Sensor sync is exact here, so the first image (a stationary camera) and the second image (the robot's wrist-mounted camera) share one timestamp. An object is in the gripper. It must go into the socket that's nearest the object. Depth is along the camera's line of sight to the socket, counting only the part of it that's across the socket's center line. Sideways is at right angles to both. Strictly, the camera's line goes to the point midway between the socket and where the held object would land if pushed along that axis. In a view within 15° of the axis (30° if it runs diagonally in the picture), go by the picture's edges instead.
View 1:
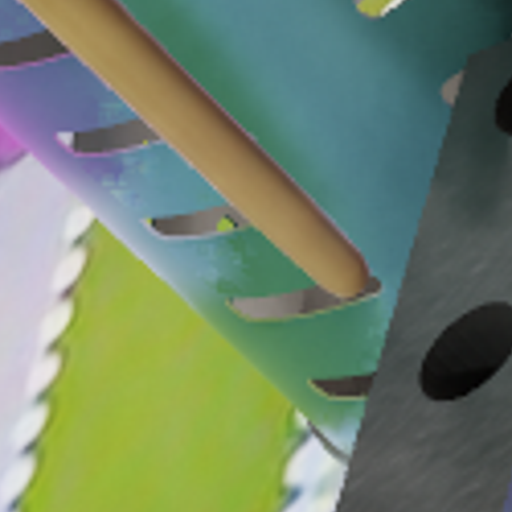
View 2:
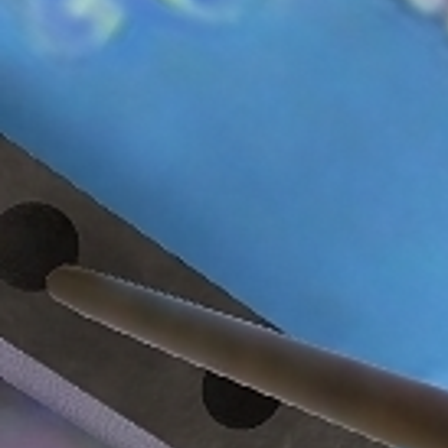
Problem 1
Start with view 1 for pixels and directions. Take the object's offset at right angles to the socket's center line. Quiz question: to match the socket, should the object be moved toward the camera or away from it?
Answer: Toward it
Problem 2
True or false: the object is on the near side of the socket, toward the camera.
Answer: False
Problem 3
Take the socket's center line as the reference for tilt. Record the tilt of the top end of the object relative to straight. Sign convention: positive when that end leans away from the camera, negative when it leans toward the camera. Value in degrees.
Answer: 3°
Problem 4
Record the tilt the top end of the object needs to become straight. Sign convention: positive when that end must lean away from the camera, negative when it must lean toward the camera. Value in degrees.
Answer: -3°
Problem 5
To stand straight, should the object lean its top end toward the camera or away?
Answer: toward
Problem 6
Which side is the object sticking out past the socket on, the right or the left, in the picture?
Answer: left
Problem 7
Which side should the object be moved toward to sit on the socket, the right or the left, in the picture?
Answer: right
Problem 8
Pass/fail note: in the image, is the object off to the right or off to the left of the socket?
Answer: Off to the left
